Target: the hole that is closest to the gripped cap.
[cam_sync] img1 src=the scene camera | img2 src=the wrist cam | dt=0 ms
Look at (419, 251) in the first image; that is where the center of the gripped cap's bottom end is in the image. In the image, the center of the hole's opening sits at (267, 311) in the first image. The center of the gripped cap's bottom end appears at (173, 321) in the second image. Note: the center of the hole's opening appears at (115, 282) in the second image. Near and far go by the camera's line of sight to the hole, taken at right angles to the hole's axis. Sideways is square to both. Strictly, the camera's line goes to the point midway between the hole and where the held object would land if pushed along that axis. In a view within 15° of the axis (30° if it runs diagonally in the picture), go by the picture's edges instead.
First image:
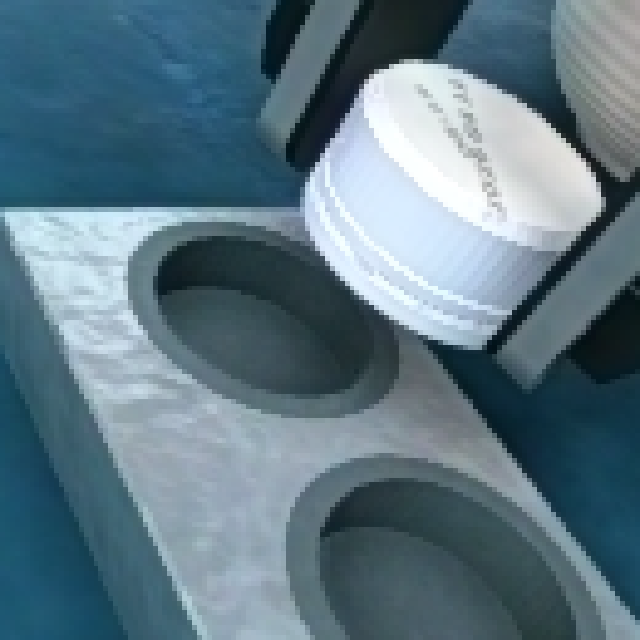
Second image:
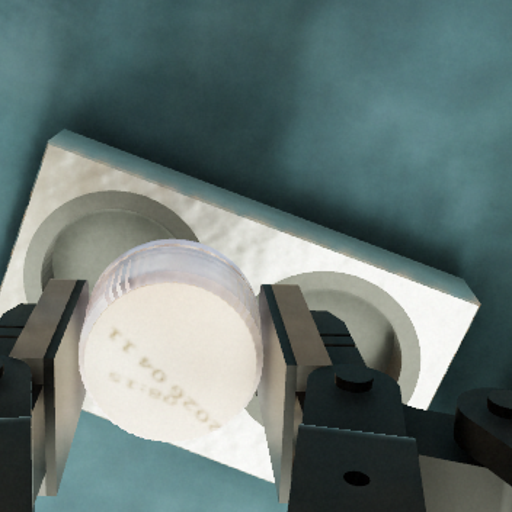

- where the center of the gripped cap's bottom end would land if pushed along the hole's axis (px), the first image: (347, 374)

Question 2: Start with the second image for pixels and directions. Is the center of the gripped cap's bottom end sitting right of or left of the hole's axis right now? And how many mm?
right, 14 mm

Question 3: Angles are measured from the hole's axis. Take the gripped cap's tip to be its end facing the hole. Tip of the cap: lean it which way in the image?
Right

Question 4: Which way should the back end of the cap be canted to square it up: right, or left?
It should be canted left.
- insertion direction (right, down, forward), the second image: [0.11, -0.23, 0.97]
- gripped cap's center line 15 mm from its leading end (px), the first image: (486, 157)

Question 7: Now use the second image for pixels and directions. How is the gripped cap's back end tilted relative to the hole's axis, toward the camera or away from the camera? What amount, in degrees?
toward, 2 degrees

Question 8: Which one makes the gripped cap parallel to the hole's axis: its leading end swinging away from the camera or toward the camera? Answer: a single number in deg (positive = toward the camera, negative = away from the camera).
2
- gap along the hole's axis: 22 mm
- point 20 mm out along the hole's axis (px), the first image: (320, 199)
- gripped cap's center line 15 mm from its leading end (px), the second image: (171, 354)

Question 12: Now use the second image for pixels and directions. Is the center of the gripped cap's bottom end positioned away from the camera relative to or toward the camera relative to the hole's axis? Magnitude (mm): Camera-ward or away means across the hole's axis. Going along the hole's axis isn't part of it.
toward, 6 mm

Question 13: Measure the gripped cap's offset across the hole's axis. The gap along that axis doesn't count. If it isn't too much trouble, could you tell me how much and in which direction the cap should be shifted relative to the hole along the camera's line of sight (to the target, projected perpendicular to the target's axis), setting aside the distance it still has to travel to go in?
6 mm away from the camera
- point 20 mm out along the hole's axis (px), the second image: (98, 318)
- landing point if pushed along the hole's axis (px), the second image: (183, 279)

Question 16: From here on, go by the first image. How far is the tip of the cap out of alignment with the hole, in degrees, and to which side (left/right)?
5 degrees, left

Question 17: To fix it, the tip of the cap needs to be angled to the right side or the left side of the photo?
It needs to be angled to the right side.
